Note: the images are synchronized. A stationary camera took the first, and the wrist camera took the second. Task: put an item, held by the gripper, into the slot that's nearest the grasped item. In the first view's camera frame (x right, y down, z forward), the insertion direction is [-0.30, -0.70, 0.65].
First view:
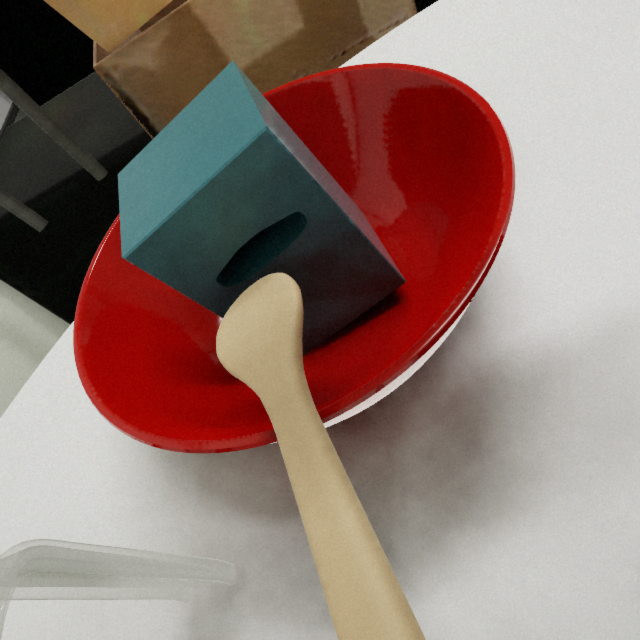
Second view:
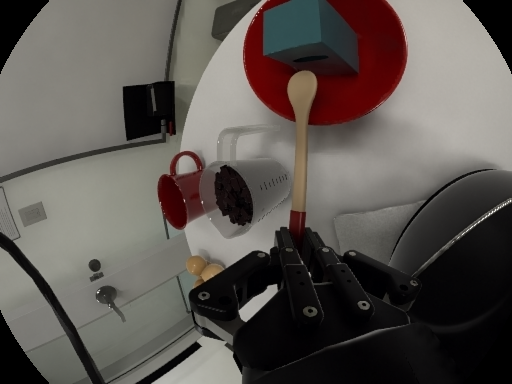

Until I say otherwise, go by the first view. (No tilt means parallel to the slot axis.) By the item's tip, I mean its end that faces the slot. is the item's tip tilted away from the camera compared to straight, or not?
yes
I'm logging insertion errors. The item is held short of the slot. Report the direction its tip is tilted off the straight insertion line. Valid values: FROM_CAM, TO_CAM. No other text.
FROM_CAM
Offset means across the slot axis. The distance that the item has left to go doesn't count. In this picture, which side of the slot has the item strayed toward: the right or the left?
It has strayed toward the left.
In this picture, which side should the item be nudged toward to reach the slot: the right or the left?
It should be nudged toward the right.
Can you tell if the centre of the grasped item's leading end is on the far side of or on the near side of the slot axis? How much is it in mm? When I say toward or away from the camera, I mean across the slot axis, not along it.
5 mm to the far side
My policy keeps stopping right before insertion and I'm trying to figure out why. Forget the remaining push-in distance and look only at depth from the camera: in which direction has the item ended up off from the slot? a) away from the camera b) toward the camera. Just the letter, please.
a
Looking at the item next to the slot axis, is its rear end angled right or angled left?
Right
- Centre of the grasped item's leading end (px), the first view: (247, 293)
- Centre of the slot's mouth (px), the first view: (260, 250)
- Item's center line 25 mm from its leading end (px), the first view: (265, 342)
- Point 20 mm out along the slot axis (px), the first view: (276, 294)
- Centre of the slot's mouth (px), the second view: (309, 58)
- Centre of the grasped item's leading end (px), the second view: (301, 71)
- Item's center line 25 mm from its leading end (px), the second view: (302, 97)
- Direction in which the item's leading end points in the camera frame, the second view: [0.04, -0.99, -0.12]
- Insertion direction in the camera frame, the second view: [0.02, -0.94, -0.33]
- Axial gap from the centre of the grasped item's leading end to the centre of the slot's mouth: 11 mm
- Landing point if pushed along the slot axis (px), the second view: (301, 60)
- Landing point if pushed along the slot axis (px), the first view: (239, 270)
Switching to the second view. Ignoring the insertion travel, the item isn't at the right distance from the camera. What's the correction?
Bring it closer to the camera.
